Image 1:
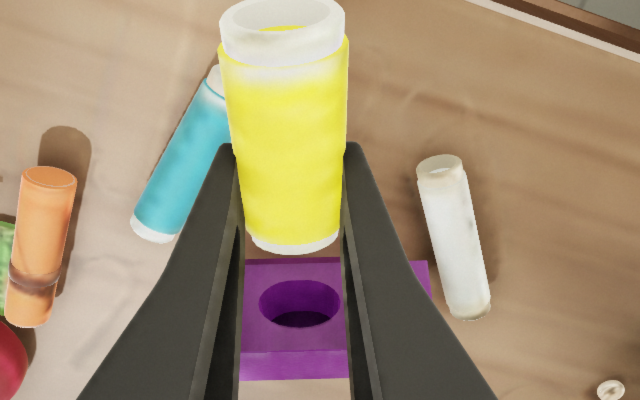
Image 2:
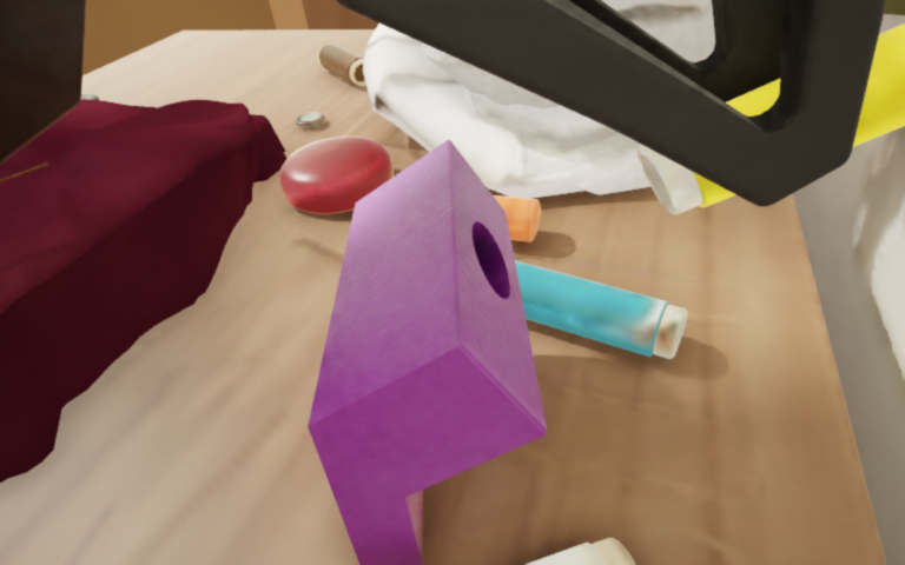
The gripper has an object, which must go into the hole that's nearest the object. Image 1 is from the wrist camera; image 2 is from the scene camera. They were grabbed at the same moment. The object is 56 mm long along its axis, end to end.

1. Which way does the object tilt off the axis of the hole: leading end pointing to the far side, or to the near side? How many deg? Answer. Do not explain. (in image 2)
5 deg to the near side

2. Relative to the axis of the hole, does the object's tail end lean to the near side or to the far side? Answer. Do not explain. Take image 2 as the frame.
Far side

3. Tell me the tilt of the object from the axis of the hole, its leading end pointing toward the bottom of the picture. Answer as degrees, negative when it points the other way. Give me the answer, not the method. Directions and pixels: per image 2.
-7

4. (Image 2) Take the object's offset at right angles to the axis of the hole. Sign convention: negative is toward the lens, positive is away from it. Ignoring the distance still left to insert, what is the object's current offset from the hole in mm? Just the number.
2
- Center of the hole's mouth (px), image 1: (299, 303)
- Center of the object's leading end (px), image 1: (295, 235)
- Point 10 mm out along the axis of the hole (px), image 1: (298, 289)
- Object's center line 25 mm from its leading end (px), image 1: (288, 157)
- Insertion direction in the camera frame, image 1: [0.00, 0.51, 0.86]
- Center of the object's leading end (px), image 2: (652, 181)
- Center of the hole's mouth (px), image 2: (490, 257)
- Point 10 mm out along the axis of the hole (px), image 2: (534, 232)
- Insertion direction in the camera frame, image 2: [-0.81, 0.47, 0.34]
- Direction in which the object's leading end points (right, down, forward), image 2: [-0.89, 0.38, 0.25]
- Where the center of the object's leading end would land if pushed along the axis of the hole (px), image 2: (499, 268)
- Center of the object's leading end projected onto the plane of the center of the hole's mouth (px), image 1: (299, 292)
